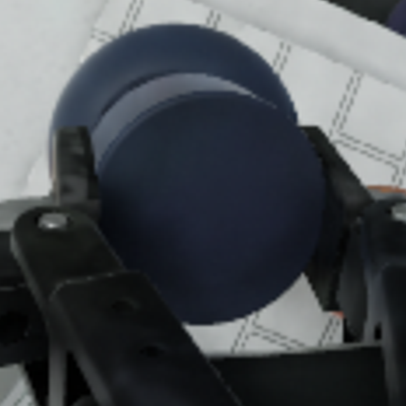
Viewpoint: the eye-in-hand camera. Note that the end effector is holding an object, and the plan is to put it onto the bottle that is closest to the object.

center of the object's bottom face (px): (186, 177)
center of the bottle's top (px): (169, 151)
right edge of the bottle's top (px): (250, 150)
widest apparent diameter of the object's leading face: 209 px
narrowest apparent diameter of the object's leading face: 198 px
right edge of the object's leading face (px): (287, 171)
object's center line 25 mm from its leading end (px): (207, 209)
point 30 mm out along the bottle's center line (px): (166, 153)
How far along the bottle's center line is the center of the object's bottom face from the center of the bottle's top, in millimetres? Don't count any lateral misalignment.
Unclear when looking along the axis: about 5 to 25 mm. A look from the side would help.
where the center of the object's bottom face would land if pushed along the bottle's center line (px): (186, 173)
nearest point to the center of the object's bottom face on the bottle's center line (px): (167, 152)
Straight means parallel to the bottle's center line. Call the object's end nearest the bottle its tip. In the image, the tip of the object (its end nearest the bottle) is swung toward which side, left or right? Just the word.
left
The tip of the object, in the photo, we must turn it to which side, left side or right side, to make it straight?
right
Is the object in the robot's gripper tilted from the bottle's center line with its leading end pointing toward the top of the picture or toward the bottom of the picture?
up
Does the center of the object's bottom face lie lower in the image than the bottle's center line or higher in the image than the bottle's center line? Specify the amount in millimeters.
lower, 5.1 mm
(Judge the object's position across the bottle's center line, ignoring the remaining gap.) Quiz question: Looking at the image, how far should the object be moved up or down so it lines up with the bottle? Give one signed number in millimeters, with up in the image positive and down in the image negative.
+5.1 mm
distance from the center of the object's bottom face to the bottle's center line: 6.3 mm
